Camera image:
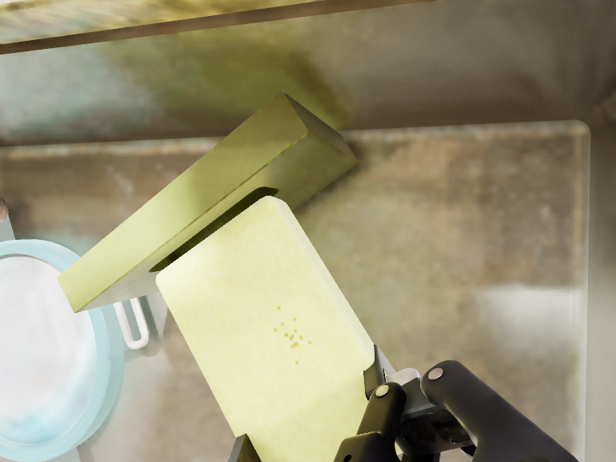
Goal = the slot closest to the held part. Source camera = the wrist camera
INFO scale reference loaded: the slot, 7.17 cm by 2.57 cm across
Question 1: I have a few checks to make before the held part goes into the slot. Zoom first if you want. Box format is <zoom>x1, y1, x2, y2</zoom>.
<zoom>40, 92, 410, 462</zoom>
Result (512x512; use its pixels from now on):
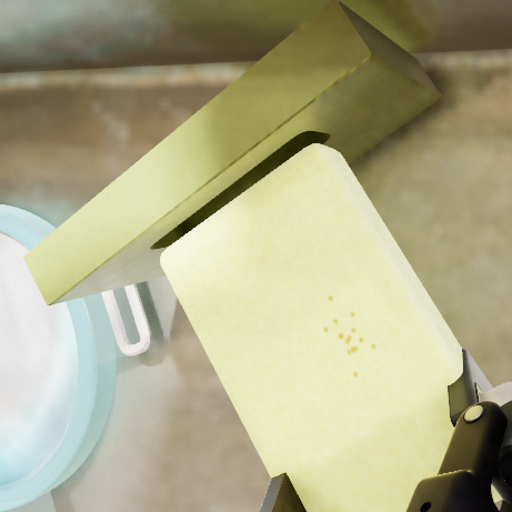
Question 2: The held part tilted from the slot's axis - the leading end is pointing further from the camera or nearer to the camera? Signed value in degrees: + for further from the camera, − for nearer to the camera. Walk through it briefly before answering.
If it were straight, the held part would be seen about 76° from end-on
It's seen about 73° from end-on
Its tail end leans 76 - 73 = 3° nearer to the camera, so its leading end points further from the camera
Answer: 3
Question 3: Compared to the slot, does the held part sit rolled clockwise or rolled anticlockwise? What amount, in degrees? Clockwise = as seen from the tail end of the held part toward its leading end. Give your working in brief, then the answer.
Across its leading end, its midline runs from [172, 252] to [324, 142]
Matched to the slot, that would run from [177, 251] to [321, 141]
So it's rolled about 4° clockwise
Answer: 4 degrees clockwise
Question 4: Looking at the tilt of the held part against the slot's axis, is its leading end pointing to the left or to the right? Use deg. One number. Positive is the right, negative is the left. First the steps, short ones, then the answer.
Leading end at [245, 199]
50 mm back along its center line: [321, 332]
If it were straight, that would be at [323, 331]
The difference has a component of 2.2 px to the left
At about 3.24 px/mm, that's 2.2 / 3.24 = 0.7 mm
Its tail end leans asin(0.7 / 50) = 1° that way, so its leading end points to the right
Answer: 1
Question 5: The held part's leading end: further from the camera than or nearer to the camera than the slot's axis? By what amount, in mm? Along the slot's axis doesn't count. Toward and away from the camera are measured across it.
6.5 mm nearer
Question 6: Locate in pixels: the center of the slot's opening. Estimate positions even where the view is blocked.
[240, 192]
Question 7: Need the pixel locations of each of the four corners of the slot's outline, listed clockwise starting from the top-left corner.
[143, 251], [303, 129], [335, 134], [190, 242]
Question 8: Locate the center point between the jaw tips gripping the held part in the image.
[387, 420]
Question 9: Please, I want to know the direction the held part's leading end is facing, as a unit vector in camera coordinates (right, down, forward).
[-0.52, -0.83, 0.21]
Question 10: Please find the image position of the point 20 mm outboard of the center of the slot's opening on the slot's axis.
[269, 242]
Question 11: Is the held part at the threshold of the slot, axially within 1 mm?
No
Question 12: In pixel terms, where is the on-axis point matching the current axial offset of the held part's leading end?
[247, 204]
